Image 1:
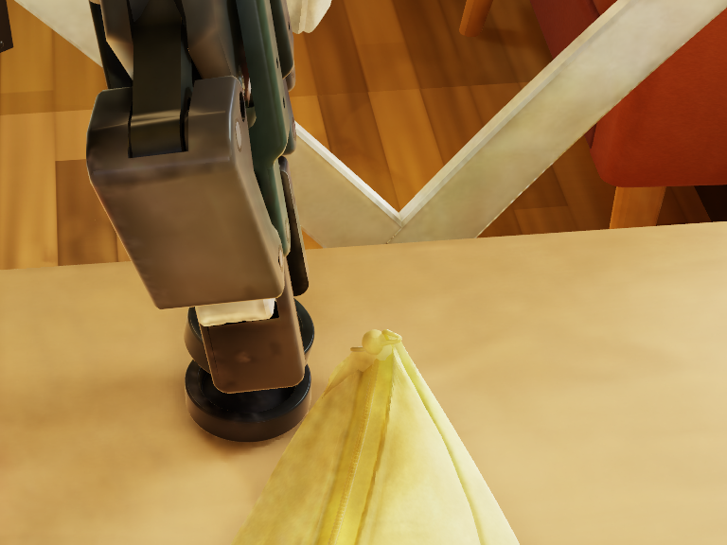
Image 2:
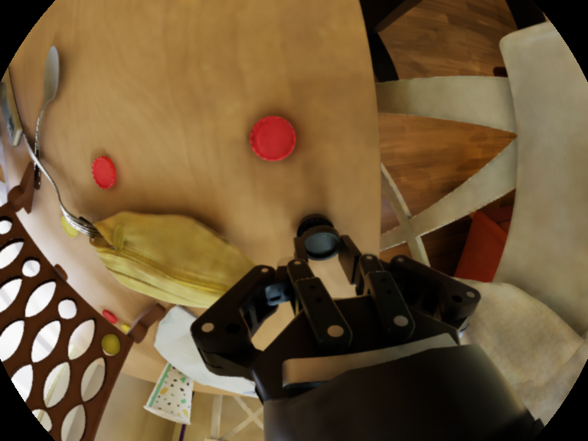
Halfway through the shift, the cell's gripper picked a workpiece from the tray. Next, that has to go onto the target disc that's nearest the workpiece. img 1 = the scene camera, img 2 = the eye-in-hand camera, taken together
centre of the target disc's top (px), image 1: (248, 376)
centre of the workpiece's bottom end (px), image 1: (246, 343)
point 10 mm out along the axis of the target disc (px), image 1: (247, 347)
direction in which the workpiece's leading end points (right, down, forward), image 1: [-0.22, 0.76, 0.61]
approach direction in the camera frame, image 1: [-0.03, 0.76, 0.65]
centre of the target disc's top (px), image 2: (316, 234)
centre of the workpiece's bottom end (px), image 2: (320, 240)
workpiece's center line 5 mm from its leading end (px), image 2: (321, 245)
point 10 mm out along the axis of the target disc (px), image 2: (317, 241)
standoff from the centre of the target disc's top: 8.9 mm
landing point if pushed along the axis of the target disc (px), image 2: (319, 234)
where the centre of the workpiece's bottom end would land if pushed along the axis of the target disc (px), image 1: (247, 369)
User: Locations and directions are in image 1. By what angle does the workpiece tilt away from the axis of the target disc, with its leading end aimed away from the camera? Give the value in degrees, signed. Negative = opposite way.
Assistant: -1
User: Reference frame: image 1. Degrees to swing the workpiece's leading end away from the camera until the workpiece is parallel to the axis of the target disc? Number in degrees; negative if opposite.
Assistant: 1
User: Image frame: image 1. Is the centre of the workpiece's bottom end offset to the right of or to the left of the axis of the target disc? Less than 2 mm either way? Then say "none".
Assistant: none
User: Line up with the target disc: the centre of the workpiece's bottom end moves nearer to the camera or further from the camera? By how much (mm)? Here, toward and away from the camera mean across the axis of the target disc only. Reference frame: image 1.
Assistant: nearer, 2.6 mm
